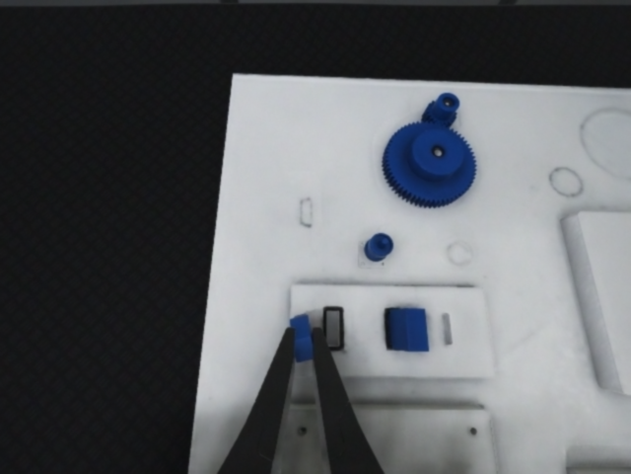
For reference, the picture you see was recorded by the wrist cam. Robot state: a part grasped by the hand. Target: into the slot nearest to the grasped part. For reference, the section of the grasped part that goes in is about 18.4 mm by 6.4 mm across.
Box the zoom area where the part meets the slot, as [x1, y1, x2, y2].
[250, 270, 370, 390]
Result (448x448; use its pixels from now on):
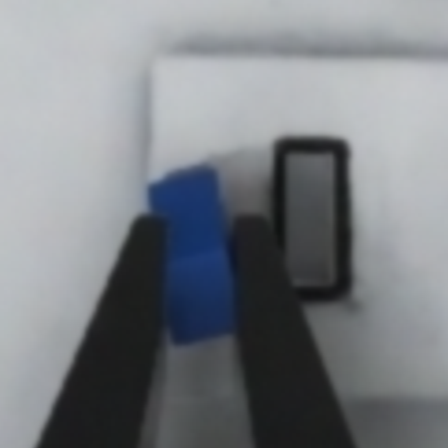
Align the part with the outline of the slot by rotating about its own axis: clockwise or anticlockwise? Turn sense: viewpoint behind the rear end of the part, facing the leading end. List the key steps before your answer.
Across its leading end, its midline runs from (180, 235) to (224, 224)
Matched to the slot, that would run from (179, 230) to (224, 230)
So it's rolled about 15° anticlockwise
So: Clockwise
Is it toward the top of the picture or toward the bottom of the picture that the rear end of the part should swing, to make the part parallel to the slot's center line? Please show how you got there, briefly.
Leading end at (202, 230)
20 mm back along its center line: (200, 278)
If it were straight, that would be at (201, 238)
The difference has a component of 40.1 px toward the bottom of the picture
At about 8.5 px/mm, that's 40.1 / 8.5 = 4.7 mm
Its rear end leans asin(4.7 / 20) = 14° that way, so its leading end points toward the top of the picture
So: Up
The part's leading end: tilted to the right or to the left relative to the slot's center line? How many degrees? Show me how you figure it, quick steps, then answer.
Leading end at (202, 230)
20 mm back along its center line: (200, 278)
If it were straight, that would be at (201, 238)
The difference has a component of 1.1 px to the left
At about 8.09 px/mm, that's 1.1 / 8.09 = 0.1 mm
Its rear end leans asin(0.1 / 20) = 0° that way
So: 0°
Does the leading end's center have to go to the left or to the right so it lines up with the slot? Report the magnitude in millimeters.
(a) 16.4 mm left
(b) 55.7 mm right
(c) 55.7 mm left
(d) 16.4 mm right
d
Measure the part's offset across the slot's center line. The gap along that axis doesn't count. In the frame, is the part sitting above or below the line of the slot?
Below
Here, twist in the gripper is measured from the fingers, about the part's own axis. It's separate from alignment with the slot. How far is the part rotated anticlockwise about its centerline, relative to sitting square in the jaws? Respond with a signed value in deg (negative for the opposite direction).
+15
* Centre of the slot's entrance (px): (310, 218)
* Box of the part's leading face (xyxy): [165, 162, 239, 298]
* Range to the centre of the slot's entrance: 17.0 cm
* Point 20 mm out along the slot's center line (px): (324, 224)
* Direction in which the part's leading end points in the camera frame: [-0.03, 0.04, 1.00]
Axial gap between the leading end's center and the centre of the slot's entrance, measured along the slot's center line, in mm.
Unclear from nearly end-on: about 0 to 18 mm. A look from the side would help.
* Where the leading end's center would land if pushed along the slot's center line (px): (202, 227)
